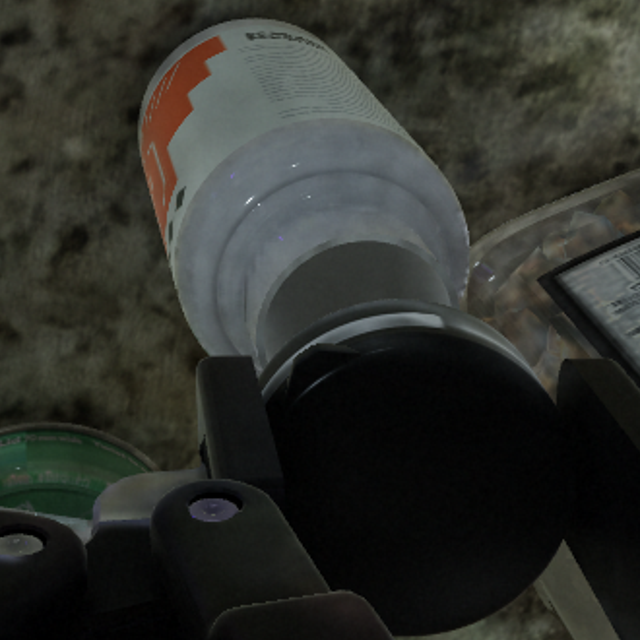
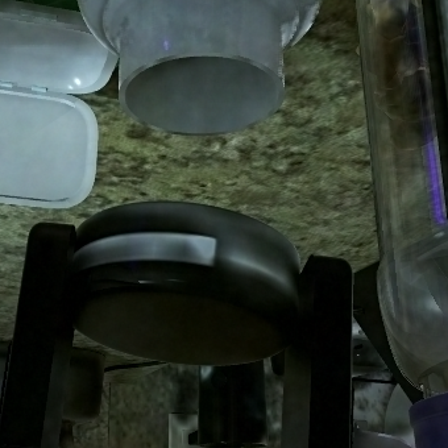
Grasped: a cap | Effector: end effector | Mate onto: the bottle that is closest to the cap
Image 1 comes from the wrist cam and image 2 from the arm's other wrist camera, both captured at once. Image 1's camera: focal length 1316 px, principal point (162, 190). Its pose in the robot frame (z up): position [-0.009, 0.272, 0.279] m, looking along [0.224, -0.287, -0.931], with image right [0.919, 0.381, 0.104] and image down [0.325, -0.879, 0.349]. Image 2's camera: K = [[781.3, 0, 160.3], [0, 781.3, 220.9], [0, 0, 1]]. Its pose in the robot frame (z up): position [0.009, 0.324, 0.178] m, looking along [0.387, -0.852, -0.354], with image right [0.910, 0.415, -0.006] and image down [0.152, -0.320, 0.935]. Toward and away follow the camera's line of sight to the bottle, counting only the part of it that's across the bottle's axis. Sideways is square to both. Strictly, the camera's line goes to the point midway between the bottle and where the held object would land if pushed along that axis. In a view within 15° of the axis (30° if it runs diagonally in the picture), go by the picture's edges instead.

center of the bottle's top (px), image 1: (358, 329)
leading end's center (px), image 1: (393, 443)
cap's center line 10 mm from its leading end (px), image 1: (406, 479)
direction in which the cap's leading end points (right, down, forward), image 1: [0.01, -0.25, 0.97]
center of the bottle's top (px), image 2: (201, 98)
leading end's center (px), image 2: (185, 254)
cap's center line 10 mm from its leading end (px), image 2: (179, 307)
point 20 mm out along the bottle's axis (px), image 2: (202, 195)
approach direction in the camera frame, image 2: [0.01, -0.94, 0.35]
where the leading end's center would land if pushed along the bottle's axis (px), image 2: (185, 99)
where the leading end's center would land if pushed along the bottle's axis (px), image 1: (338, 335)
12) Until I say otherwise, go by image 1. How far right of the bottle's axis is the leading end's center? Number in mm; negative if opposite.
-3.0
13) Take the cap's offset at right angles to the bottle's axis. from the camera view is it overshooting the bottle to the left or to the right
to the left
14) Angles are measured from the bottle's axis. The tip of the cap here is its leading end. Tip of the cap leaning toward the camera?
No
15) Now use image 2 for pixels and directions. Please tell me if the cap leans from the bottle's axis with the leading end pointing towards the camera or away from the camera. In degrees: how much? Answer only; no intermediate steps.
away, 7°
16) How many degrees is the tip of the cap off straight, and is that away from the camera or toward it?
7°, away from the camera
